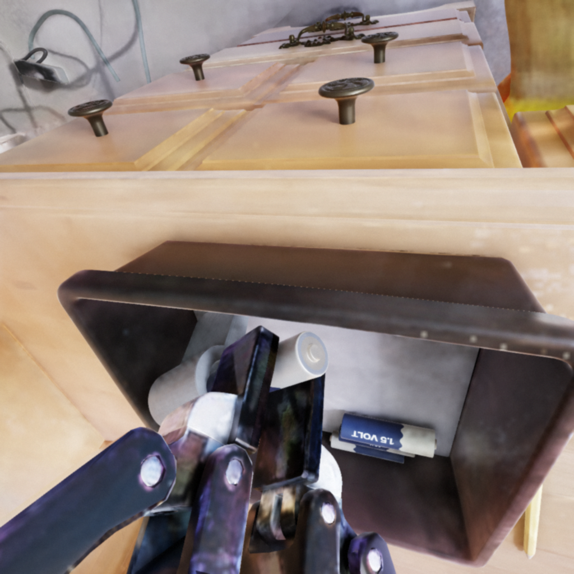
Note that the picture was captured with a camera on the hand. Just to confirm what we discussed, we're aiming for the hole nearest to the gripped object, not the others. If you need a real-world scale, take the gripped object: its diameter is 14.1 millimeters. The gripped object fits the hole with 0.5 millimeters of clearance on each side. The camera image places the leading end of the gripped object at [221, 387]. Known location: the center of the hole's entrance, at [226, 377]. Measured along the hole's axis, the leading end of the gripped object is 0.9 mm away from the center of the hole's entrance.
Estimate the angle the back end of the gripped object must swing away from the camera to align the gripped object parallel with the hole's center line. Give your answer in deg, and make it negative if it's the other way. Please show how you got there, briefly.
Leading end at [221, 387]
50 mm back along its center line: [315, 352]
If it were straight, that would be at [313, 348]
The difference has a component of 0.2 px further from the camera
At about 2.17 px/mm, that's 0.2 / 2.17 = 0.1 mm
Its back end leans asin(0.1 / 50) = 0° that way
So: 0
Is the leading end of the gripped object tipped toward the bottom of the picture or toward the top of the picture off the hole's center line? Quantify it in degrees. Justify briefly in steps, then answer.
Leading end at [221, 387]
50 mm back along its center line: [315, 352]
If it were straight, that would be at [313, 348]
The difference has a component of 4.1 px toward the bottom of the picture
At about 3.41 px/mm, that's 4.1 / 3.41 = 1.2 mm
Its back end leans asin(1.2 / 50) = 1° that way, so its leading end points toward the top of the picture
So: up, 1°
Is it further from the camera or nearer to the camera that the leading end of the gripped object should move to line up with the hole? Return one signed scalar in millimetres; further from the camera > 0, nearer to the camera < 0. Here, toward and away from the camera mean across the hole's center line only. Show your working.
Leading end at [221, 387], hole at [226, 377]
Gap along the axis ≈ 0.9 mm
Pushed straight in, it lands at [220, 388]
Its miss has a component of 8.9 px nearer to the camera
Scale that way ≈ 2.16 px/mm
Offset = 8.9 / 2.16 = 4.1 mm
So: 4.1
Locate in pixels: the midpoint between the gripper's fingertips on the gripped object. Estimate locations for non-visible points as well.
[274, 359]
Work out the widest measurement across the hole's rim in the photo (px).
39 px
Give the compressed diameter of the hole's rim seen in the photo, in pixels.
32 px
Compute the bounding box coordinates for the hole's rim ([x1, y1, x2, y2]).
[209, 359, 241, 397]
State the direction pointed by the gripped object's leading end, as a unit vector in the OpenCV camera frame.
[-0.67, 0.38, 0.64]
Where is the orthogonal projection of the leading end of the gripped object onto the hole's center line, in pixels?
[227, 377]
